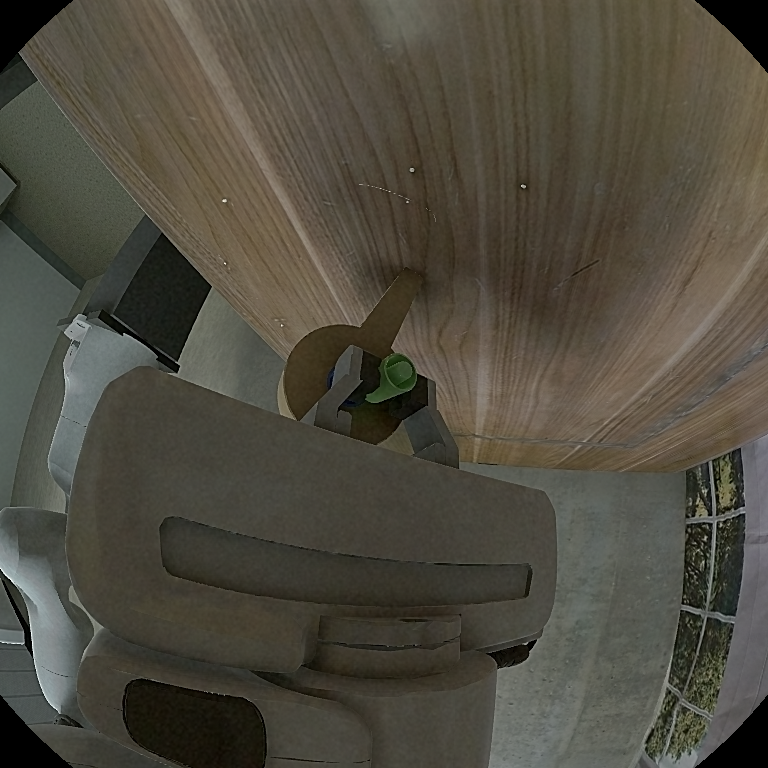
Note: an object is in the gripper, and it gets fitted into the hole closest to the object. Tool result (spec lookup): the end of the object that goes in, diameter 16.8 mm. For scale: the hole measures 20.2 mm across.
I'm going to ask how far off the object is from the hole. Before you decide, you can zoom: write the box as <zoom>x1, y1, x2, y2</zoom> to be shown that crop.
<zoom>310, 330, 430, 450</zoom>
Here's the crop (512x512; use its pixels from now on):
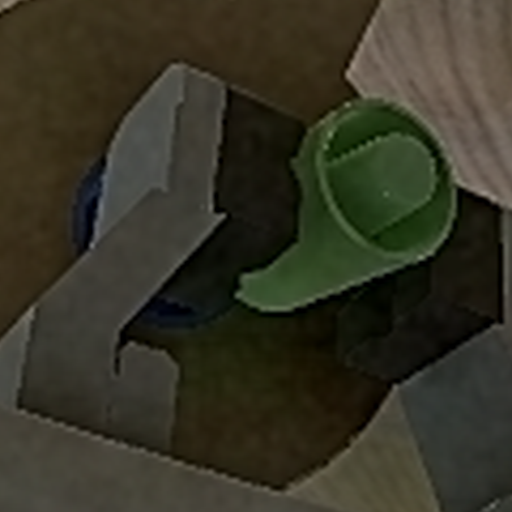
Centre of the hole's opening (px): (169, 230)
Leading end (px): (266, 244)
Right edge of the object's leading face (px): (324, 256)
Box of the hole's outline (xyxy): [85, 148, 250, 315]
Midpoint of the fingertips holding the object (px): (328, 158)
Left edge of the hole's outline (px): (84, 219)
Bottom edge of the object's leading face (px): (266, 312)
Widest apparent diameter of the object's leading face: 140 px
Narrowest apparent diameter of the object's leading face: 112 px
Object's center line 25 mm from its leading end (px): (396, 174)
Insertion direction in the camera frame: [-0.39, 0.28, 0.88]
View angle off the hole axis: 24°
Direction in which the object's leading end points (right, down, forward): [-0.54, 0.29, 0.79]
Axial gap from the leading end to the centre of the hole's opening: 6 mm
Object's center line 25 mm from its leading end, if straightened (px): (358, 175)
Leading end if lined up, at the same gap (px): (186, 214)
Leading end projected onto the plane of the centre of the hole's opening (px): (246, 259)

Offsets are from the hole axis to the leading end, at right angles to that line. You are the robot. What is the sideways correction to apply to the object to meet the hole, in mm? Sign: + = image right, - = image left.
-10 mm

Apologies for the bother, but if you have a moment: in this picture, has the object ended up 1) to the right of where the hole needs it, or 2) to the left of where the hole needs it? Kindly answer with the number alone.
1

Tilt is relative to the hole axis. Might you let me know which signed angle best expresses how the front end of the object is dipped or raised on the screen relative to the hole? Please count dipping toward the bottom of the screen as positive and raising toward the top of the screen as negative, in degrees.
+2°

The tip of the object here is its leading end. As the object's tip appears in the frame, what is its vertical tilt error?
Tip tilted down

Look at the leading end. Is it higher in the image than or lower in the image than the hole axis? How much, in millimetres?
Lower, 2 mm

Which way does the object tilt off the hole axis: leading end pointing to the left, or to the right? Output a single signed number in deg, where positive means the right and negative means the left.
-10

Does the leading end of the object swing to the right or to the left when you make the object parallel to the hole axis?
Right
